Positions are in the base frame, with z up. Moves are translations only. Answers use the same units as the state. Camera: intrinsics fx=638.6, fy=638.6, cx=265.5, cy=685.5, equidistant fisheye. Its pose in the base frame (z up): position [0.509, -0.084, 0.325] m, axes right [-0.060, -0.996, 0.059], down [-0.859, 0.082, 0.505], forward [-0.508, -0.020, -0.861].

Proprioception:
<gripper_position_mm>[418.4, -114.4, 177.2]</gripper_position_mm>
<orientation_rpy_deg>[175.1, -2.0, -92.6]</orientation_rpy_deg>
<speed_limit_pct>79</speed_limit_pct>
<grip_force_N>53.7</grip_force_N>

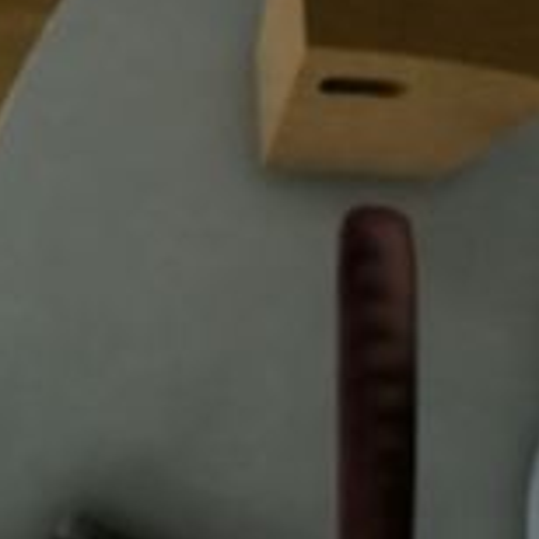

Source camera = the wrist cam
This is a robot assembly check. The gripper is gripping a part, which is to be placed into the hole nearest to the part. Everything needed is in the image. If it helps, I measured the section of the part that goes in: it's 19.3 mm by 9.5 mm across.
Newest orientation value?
[175.1, -2.0, -92.6]
